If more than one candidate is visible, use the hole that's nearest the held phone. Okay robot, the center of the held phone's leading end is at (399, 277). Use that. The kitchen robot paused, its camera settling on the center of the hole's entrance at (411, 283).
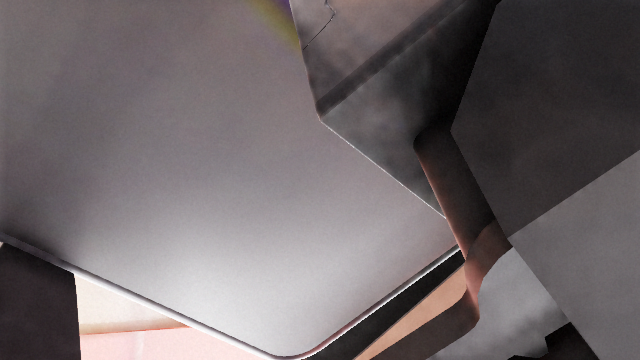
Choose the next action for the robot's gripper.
Swing the held phone's back end 3° down in the image and 4° farther from the camera, pivoting on its leading end. Turn it 3° counterclockwise, as seen from its back end. Then slide it straight in.
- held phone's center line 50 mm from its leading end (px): (265, 191)
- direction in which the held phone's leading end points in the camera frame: [0.65, 0.45, 0.61]
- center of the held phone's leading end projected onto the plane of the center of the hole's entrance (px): (411, 283)
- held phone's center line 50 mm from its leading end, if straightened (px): (252, 199)
